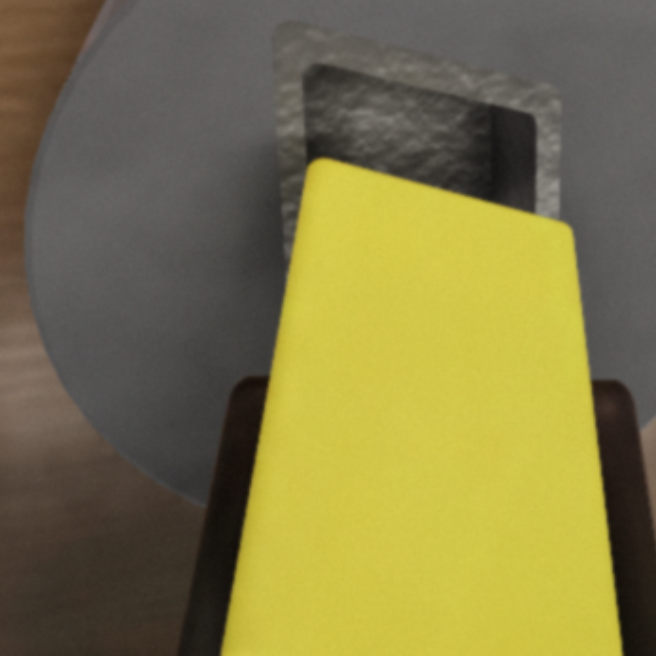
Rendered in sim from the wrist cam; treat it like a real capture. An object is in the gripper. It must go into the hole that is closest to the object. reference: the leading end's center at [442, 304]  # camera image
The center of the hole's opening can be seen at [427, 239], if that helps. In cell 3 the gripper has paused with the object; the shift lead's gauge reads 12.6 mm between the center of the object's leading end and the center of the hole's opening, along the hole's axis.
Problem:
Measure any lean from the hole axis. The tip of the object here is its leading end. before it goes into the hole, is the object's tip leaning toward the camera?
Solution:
yes
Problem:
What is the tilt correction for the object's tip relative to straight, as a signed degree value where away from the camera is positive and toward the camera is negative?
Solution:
+17°
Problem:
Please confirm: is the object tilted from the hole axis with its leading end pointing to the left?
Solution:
No
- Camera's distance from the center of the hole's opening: 12.0 cm
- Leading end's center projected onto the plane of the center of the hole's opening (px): [423, 238]
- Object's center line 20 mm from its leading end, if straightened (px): [483, 447]
